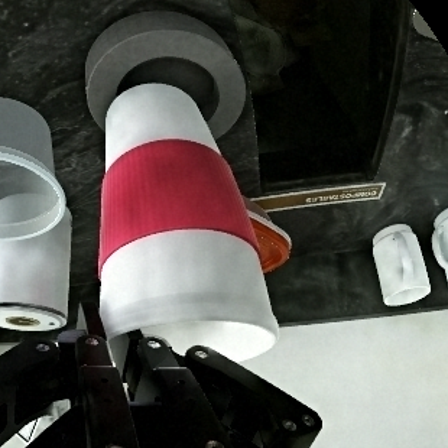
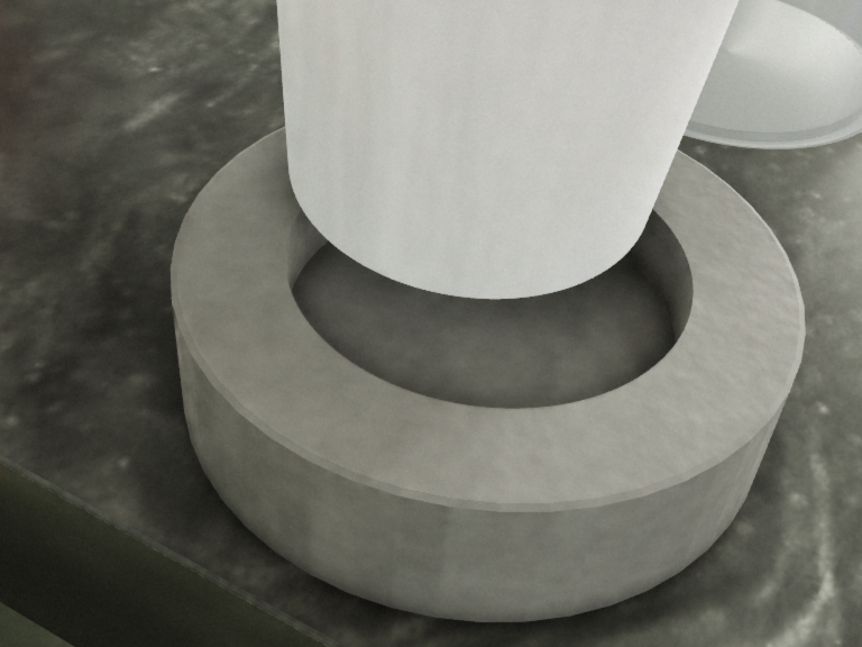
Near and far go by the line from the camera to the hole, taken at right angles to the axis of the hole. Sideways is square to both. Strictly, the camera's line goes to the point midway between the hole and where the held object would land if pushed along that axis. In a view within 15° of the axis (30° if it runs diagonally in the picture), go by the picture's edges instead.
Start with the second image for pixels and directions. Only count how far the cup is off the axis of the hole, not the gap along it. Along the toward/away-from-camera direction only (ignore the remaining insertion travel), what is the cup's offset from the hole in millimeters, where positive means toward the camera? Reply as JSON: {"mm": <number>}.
{"mm": -20}

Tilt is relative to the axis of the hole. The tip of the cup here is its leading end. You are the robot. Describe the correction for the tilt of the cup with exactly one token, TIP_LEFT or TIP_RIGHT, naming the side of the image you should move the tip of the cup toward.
TIP_RIGHT

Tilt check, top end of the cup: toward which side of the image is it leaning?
Right

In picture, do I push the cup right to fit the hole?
Yes

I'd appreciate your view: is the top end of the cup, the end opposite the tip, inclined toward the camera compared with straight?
Yes
